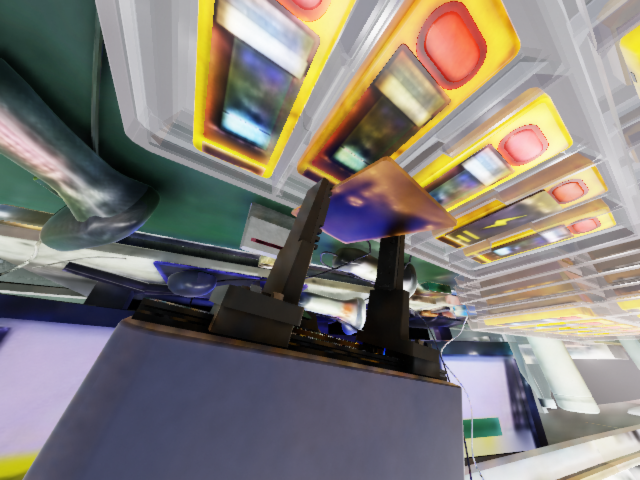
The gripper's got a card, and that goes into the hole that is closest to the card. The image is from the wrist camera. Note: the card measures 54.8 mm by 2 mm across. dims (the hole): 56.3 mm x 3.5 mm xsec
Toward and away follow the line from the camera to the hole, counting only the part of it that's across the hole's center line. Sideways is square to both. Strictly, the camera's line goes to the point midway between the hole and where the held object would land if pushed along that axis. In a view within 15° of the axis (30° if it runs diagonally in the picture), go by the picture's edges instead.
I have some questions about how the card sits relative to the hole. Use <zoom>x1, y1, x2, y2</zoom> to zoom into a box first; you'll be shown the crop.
<zoom>230, 90, 470, 330</zoom>
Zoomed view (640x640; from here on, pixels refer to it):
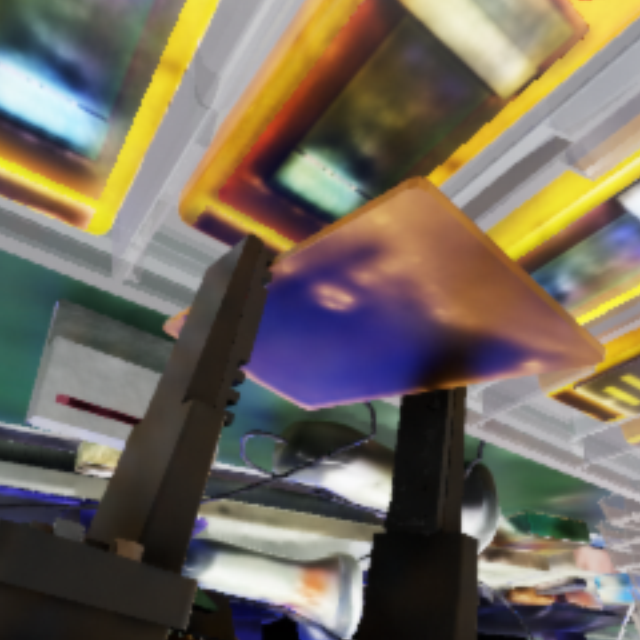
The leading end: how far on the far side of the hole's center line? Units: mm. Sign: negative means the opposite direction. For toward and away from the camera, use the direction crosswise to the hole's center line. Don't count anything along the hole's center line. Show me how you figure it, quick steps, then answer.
Leading end at (240, 370), hole at (133, 421)
Gap along the axis ≈ 82.5 mm
Pushed straight in, it lands at (134, 419)
Its miss has a component of 1.5 px farther from the camera
Scale that way ≈ 2.18 px/mm
Offset = 1.5 / 2.18 = 0.7 mm
Answer: 0.7
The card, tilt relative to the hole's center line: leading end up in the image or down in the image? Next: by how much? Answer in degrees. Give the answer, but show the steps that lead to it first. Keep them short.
Leading end at (240, 370)
50 mm back along its center line: (361, 332)
If it were straight, that would be at (363, 312)
The difference has a component of 17.0 px down in the image
At about 4.52 px/mm, that's 17.0 / 4.52 = 3.8 mm
Its back end leans asin(3.8 / 50) = 4° that way, so its leading end points up in the image
Answer: 4° up
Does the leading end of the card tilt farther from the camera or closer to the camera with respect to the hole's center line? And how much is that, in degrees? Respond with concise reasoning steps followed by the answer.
If it were straight, the card would be seen about 37° from end-on
It's seen about 34° from end-on
Its back end leans 37 - 34 = 3° closer to the camera, so its leading end points farther from the camera
Answer: 3° farther
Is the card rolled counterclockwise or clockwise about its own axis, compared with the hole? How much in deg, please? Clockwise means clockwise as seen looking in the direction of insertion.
7° clockwise
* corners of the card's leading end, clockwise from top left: (163, 323), (307, 404), (306, 410), (161, 329)
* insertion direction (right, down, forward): [-0.55, 0.21, 0.81]
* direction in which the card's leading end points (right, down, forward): [-0.53, 0.12, 0.84]
